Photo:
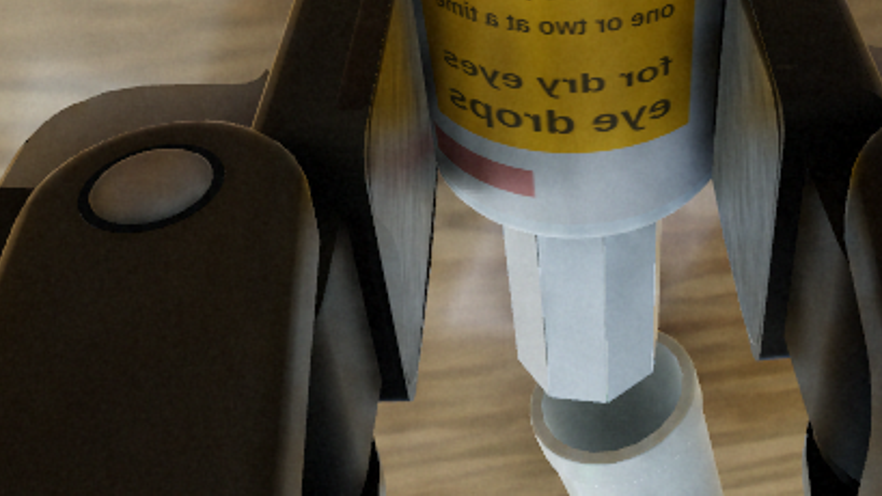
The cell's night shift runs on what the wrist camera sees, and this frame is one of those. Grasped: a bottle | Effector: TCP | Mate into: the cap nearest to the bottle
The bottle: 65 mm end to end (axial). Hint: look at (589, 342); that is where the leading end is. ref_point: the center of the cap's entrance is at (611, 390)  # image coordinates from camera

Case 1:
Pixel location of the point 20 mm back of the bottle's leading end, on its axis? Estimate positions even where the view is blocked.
(583, 210)

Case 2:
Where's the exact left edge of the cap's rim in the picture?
(543, 418)

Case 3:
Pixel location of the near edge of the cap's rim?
(632, 445)

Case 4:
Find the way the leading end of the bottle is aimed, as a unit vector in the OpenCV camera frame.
[-0.01, 0.76, 0.65]

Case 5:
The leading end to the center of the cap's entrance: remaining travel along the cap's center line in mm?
11.3 mm

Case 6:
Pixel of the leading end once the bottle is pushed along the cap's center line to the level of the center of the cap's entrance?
(614, 410)

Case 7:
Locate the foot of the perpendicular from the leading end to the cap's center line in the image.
(586, 322)

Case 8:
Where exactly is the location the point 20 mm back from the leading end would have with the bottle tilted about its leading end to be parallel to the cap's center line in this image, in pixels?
(535, 200)

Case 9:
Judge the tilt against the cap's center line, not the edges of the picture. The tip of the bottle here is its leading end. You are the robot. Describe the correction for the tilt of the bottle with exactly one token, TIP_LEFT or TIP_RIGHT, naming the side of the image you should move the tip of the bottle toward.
TIP_RIGHT

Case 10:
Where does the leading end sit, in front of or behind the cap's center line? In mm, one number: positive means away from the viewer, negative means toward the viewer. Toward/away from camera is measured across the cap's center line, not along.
-2.9

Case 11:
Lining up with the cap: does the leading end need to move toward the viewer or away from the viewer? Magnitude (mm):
2.9 mm away

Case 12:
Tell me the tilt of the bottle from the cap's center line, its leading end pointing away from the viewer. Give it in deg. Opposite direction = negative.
9
